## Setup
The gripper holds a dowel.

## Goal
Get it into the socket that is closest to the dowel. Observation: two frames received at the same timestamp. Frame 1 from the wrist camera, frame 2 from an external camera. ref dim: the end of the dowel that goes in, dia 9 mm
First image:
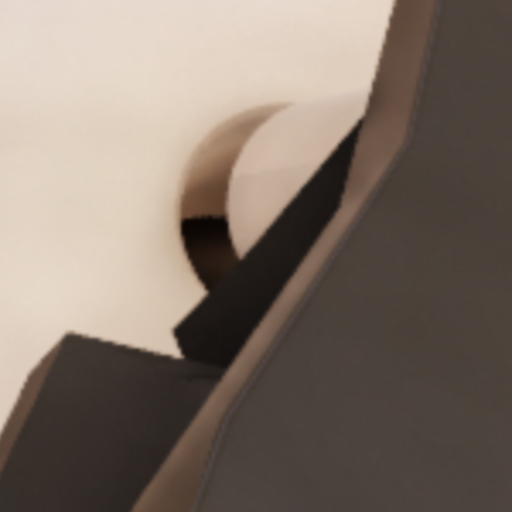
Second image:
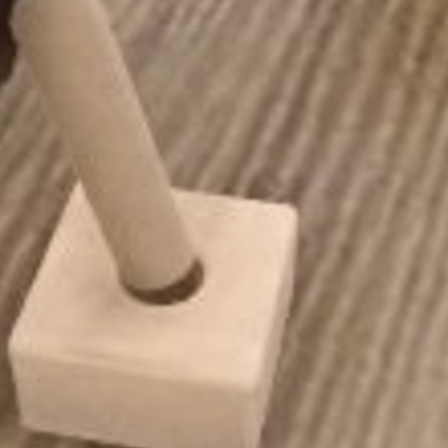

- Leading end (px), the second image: (157, 262)
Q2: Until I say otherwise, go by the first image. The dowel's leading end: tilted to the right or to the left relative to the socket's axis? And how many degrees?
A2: 4° left
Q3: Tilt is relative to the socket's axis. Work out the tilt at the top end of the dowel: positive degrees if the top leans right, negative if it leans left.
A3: +4°
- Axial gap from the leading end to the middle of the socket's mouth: 2.1 mm
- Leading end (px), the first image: (331, 208)
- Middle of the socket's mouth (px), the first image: (299, 218)
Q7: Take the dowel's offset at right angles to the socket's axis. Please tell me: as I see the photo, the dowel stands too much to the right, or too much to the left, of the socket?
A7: Too much to the right
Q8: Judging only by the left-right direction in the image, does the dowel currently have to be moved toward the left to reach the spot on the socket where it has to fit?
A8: Yes
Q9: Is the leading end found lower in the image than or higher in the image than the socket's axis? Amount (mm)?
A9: 0.2 mm lower
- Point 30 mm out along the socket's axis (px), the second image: (154, 51)
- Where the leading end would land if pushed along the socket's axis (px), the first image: (318, 224)
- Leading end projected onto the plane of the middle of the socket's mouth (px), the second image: (158, 276)
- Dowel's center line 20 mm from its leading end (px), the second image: (103, 124)
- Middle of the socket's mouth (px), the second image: (161, 271)
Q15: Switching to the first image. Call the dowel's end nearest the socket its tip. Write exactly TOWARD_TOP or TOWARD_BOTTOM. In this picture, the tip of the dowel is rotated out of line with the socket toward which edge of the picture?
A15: TOWARD_TOP
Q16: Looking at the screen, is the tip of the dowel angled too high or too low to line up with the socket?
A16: Too high
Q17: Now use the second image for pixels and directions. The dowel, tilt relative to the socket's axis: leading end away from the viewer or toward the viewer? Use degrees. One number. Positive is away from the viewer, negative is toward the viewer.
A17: -2
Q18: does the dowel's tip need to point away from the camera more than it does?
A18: yes
